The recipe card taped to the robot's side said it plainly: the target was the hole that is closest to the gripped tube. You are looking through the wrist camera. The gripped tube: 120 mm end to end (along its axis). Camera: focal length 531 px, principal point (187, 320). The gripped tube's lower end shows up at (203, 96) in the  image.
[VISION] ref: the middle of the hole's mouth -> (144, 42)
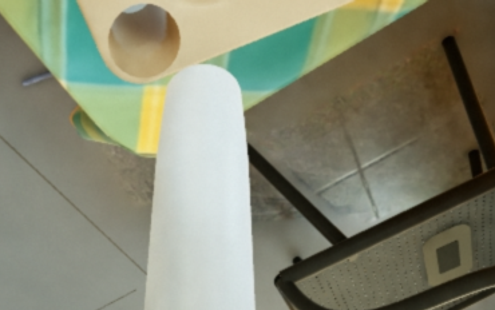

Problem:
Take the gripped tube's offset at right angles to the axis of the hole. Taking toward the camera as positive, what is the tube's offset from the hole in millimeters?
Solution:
-2.5 mm
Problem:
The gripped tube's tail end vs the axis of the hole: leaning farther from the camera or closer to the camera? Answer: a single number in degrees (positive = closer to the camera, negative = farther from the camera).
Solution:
-5.2
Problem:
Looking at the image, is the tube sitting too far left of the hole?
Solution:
No
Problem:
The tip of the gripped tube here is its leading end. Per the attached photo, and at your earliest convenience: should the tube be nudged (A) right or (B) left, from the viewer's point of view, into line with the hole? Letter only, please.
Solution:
B
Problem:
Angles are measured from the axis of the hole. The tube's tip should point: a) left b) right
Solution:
a
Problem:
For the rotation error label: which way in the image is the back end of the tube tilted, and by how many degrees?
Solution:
Left, 13.5°
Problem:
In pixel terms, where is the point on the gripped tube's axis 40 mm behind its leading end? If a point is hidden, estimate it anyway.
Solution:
(200, 262)
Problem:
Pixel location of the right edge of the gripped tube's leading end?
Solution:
(240, 89)
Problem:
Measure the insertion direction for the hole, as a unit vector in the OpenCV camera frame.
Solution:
[-0.18, -0.79, 0.59]
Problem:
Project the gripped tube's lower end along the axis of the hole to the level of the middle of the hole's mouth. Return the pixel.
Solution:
(182, 39)
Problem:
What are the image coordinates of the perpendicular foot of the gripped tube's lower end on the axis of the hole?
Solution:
(160, 100)
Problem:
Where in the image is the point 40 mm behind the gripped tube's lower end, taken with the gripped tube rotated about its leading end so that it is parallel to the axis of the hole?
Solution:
(253, 235)
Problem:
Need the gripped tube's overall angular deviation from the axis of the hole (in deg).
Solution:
14.5°
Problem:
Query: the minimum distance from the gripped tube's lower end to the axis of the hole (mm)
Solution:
8.7 mm
